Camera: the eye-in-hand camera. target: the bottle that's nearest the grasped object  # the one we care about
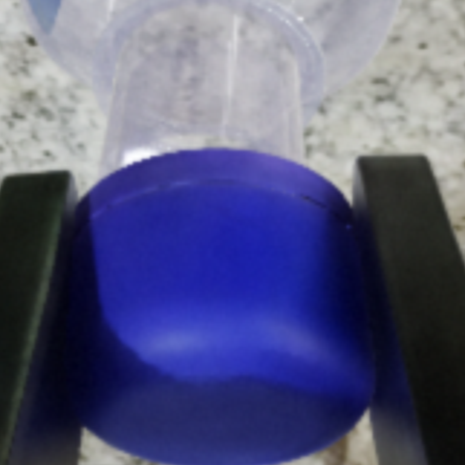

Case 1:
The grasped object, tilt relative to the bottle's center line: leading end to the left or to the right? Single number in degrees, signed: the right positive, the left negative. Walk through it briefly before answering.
Leading end at (210,237)
20 mm back along its center line: (217,420)
If it were straight, that would be at (204,412)
The difference has a component of 13.7 px to the right
At about 11.05 px/mm, that's 13.7 / 11.05 = 1.2 mm
Its rear end leans asin(1.2 / 20) = 3° that way, so its leading end points to the left
Final answer: -3
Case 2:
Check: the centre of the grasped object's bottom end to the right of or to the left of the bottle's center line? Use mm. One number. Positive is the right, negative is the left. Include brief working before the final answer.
Leading end at (210,237), bottle at (200,197)
Gap along the axis ≈ 9.7 mm
Pushed straight on, it lands at (213,170)
Its miss has a component of 12.3 px to the right
Scale that way ≈ 8.51 px/mm
Offset = 12.3 / 8.51 = 1.4 mm
Final answer: 1.4
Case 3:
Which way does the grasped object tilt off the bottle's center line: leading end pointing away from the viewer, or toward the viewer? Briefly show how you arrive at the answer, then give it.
If it were straight, the grasped object would be seen about 52° from end-on
It's seen about 56° from end-on
Its rear end leans 56 - 52 = 4° away from the viewer, so its leading end points toward the viewer
Final answer: toward
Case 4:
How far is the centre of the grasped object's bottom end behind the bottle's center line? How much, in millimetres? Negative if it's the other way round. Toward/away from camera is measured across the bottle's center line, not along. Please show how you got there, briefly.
Leading end at (210,237), bottle at (200,197)
Gap along the axis ≈ 9.7 mm
Pushed straight on, it lands at (213,170)
Its miss has a component of 27.4 px toward the viewer
Scale that way ≈ 5.66 px/mm
Offset = 27.4 / 5.66 = 4.8 mm
Final answer: -4.8
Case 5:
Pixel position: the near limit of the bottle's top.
(203,121)
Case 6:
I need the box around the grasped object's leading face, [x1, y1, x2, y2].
[69, 145, 355, 308]
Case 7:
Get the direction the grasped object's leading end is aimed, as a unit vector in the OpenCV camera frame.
[0.04, -0.74, 0.67]
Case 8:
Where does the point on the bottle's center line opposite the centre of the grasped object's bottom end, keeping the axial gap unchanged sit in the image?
(196,263)
